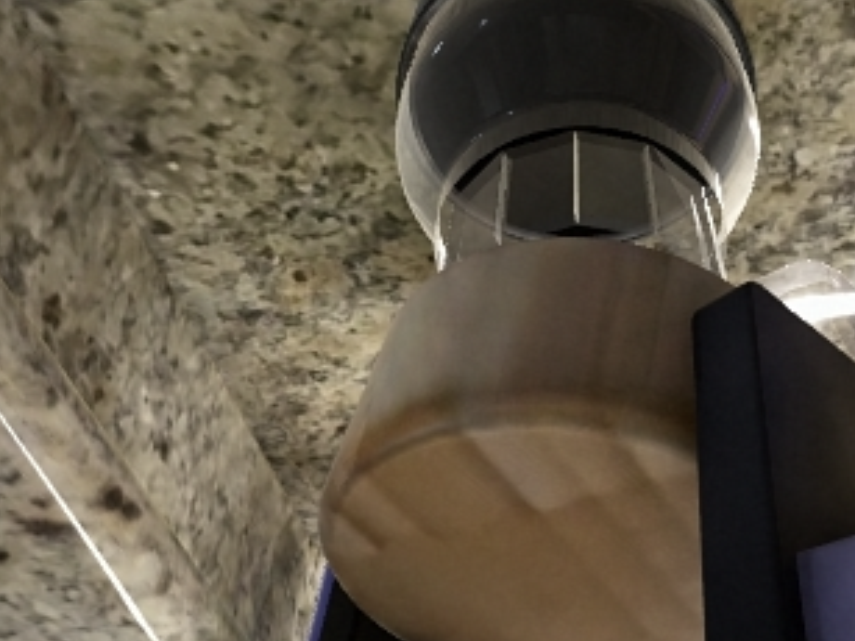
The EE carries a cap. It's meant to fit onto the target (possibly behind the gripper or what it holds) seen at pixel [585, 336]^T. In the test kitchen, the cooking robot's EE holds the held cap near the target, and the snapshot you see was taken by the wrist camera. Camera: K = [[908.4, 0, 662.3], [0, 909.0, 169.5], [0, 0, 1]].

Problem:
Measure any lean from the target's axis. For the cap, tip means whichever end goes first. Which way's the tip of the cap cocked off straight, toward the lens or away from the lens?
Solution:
Toward
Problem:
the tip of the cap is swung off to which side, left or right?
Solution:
right
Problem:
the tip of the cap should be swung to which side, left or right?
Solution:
left
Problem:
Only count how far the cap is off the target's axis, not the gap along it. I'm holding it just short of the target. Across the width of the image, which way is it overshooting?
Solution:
To the right.
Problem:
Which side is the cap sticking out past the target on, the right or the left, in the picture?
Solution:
right
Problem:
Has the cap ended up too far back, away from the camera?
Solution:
No
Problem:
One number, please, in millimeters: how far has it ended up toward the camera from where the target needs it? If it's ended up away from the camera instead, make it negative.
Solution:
+9.1 mm
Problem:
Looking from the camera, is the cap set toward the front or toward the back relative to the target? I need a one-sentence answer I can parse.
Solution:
It is set toward the front.
